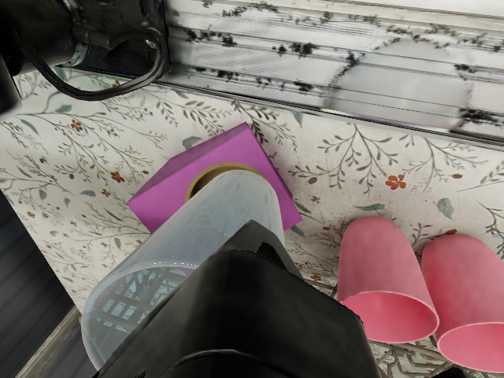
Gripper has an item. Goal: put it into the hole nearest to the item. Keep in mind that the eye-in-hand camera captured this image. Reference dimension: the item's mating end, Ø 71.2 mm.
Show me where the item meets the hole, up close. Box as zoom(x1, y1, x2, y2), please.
zoom(180, 120, 360, 300)
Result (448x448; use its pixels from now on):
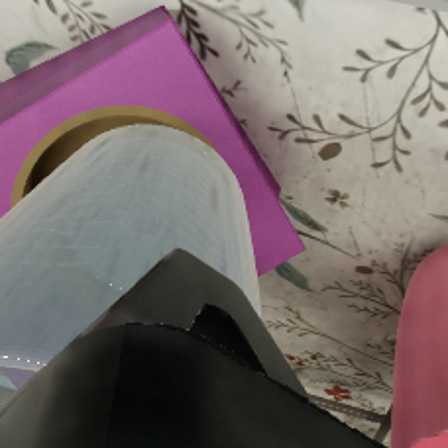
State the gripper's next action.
Swing the item's rear end 13 degrees right, pivoting on its leading end. Move the item 9 mm left and 2 mm away from the camera. Then slide it straight in.
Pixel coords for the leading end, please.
[149, 214]
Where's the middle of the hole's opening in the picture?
[125, 214]
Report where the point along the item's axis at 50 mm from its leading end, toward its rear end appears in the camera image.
[123, 287]
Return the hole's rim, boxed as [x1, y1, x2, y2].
[21, 115, 225, 304]
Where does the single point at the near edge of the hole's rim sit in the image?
[110, 116]
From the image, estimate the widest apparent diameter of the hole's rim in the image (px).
204 px
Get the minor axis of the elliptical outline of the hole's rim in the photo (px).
188 px
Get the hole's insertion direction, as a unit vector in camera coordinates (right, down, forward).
[-0.11, -0.31, 0.95]
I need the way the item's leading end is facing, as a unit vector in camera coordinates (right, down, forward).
[0.10, -0.34, 0.93]
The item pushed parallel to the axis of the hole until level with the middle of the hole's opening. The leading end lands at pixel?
[148, 206]
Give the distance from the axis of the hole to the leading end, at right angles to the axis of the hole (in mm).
9 mm
